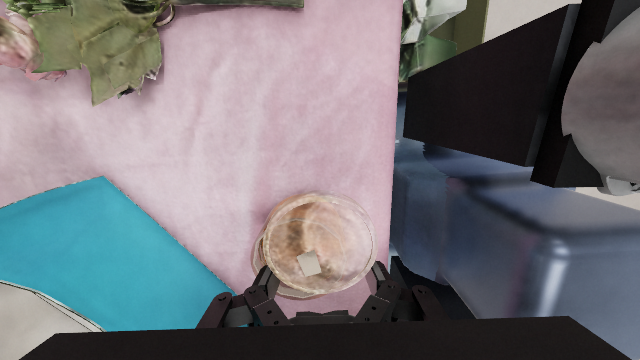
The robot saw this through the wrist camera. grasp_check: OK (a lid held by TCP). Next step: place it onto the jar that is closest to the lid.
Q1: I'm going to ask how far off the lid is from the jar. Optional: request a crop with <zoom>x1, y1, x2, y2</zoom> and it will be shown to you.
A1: <zoom>210, 70, 460, 320</zoom>
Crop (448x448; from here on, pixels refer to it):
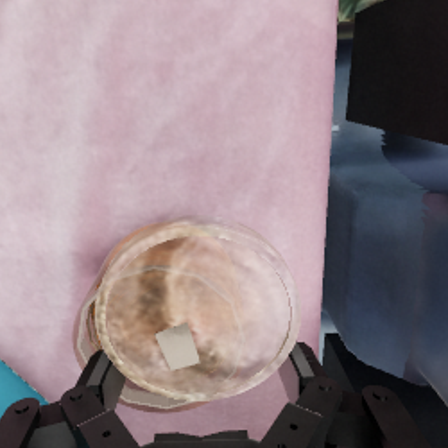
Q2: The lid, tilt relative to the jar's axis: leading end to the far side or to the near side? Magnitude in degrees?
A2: 1° to the near side
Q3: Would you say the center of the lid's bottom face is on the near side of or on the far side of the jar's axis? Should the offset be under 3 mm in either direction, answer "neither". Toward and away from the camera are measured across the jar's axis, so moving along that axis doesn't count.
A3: Near side
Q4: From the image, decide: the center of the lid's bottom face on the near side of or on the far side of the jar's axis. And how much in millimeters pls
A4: 23.5 mm to the near side
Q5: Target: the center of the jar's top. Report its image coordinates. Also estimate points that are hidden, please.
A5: (160,342)
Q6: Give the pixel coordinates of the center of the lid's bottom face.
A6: (198,306)
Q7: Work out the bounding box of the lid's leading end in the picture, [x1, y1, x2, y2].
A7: [100, 215, 294, 384]
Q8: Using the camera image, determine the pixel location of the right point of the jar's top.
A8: (243,348)
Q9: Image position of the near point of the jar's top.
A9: (165,267)
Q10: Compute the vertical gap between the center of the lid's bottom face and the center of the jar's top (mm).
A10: 3.3
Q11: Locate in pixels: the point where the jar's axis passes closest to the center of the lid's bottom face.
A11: (160,347)
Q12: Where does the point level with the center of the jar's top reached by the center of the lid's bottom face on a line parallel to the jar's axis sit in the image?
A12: (198,302)
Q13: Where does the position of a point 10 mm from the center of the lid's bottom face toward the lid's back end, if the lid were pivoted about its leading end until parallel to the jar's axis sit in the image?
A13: (198,319)
